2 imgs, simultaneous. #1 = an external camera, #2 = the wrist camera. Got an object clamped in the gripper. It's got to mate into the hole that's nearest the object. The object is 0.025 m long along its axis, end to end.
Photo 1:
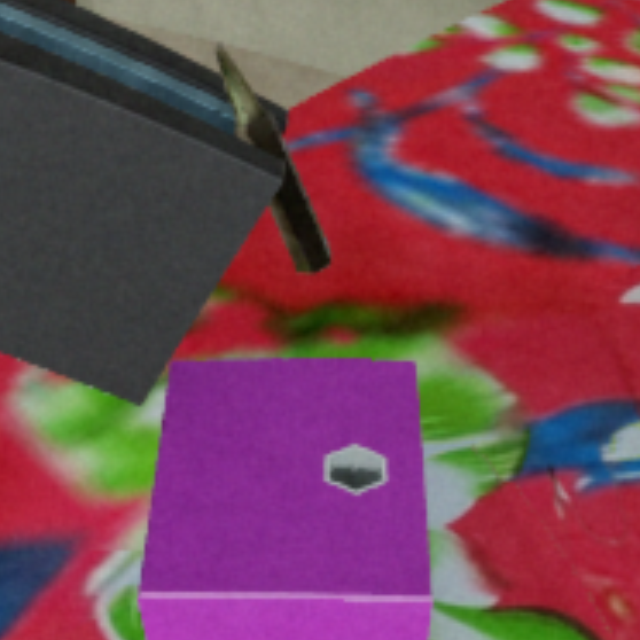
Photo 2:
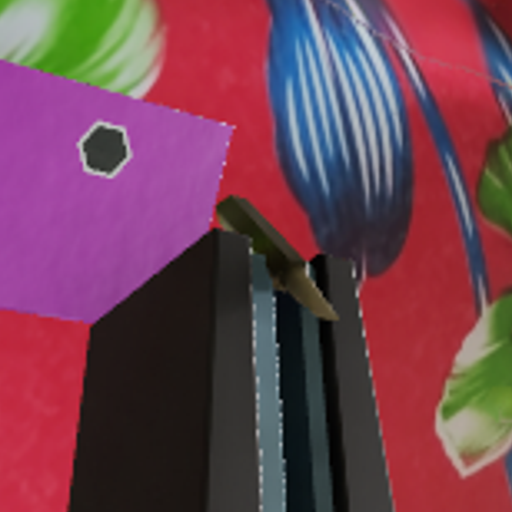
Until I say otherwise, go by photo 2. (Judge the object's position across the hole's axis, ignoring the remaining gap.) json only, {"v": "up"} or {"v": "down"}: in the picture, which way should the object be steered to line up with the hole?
{"v": "up"}
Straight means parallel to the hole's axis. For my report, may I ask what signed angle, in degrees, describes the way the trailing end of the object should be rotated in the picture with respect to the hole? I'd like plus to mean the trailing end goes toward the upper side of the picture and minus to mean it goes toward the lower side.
+18°
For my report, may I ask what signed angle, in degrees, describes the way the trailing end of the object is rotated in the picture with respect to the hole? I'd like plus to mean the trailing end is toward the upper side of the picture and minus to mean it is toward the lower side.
-18°
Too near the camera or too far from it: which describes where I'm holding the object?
Too far from it.
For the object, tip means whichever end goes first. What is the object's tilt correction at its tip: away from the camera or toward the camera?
The tip needs 6° toward the camera.
